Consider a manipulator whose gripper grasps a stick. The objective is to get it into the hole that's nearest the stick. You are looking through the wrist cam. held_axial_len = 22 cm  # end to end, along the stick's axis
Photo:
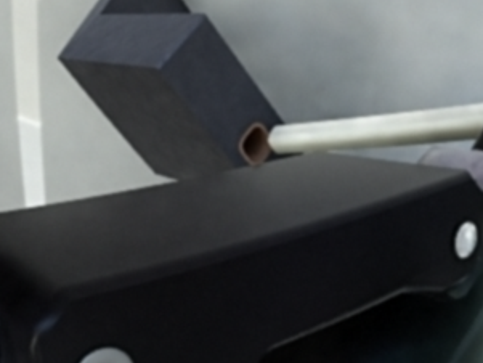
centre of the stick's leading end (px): [275, 139]
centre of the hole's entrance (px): [256, 144]
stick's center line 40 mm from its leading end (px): [426, 127]
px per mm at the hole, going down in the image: 4.3
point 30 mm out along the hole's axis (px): [351, 160]
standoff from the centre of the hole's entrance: 3.1 mm
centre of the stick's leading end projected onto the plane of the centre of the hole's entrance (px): [266, 138]
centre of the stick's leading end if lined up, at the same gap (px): [265, 146]
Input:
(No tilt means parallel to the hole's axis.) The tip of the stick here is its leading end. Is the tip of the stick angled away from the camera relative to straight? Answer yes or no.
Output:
no
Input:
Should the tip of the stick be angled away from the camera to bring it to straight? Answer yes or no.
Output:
yes
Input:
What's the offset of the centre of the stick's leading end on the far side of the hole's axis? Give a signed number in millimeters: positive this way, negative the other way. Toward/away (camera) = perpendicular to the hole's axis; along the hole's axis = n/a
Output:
2.8
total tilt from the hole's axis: 12 degrees
